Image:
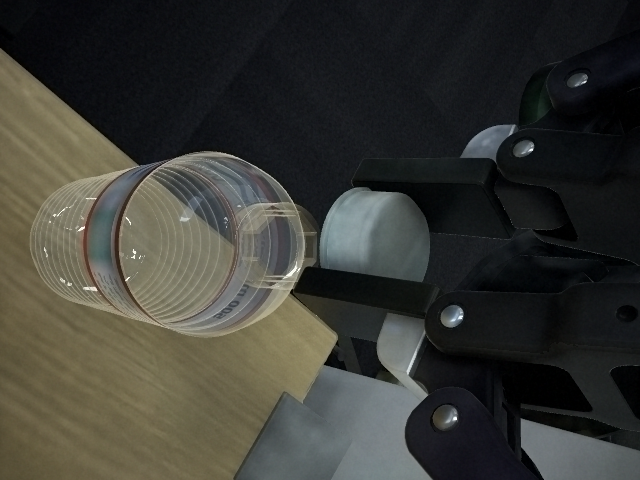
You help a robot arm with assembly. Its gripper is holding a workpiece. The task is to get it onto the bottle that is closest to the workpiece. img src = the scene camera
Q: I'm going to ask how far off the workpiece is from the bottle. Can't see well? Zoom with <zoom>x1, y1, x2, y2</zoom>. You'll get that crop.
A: <zoom>190, 70, 470, 350</zoom>
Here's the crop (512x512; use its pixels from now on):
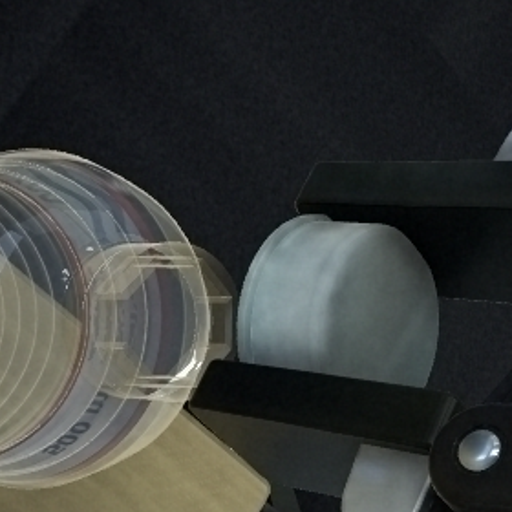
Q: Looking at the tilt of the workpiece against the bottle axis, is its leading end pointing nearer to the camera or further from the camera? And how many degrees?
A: 11.3° nearer
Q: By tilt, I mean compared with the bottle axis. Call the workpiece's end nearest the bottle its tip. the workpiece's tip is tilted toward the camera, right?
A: yes
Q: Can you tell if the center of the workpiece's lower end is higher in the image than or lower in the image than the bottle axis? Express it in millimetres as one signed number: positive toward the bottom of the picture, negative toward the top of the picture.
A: 0
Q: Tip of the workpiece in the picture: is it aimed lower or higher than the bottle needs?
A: higher
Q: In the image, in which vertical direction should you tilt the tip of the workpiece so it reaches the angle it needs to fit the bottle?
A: Down
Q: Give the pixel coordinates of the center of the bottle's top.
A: (178, 322)
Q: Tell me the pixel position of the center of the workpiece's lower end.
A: (309, 323)
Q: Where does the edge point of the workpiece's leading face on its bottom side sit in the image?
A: (303, 431)
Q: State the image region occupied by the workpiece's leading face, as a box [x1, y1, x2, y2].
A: [235, 214, 374, 430]
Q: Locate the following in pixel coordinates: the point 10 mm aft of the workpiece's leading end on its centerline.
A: (369, 328)
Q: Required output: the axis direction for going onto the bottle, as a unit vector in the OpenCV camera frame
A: [-0.58, -0.01, 0.81]
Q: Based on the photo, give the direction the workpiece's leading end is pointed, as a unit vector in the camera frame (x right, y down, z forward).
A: [-0.73, -0.06, 0.68]
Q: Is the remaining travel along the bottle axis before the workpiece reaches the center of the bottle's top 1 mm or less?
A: no
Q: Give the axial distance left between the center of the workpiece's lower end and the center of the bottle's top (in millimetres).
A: 33
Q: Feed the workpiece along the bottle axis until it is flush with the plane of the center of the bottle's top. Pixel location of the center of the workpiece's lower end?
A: (175, 320)
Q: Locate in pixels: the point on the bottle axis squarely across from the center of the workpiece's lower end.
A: (312, 325)
